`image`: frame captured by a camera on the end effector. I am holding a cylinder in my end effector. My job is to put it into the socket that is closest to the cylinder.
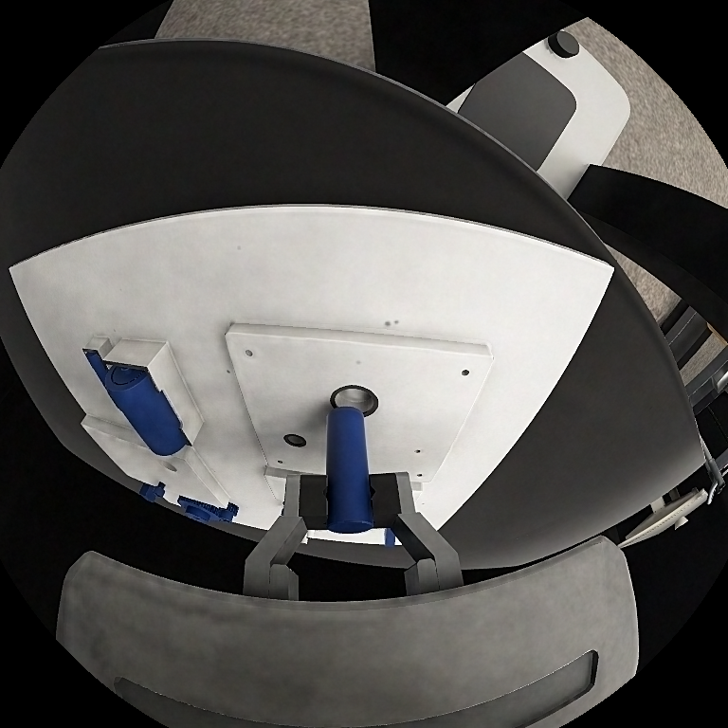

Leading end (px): (345, 417)
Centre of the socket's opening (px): (354, 402)
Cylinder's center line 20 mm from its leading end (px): (346, 456)
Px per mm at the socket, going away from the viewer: 1.5
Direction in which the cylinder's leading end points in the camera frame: [-0.07, -0.66, 0.75]
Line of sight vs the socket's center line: 49 degrees
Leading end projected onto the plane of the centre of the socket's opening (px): (347, 404)
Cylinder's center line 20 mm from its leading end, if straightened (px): (340, 456)

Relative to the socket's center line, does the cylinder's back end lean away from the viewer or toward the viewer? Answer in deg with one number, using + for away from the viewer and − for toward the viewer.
0

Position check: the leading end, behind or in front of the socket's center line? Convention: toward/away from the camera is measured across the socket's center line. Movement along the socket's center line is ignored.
Behind

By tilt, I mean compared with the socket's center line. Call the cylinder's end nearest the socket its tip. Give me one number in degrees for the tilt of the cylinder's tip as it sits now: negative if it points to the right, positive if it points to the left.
+7°

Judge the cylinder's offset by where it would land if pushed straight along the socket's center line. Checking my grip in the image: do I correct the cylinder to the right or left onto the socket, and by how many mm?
Right, 3 mm
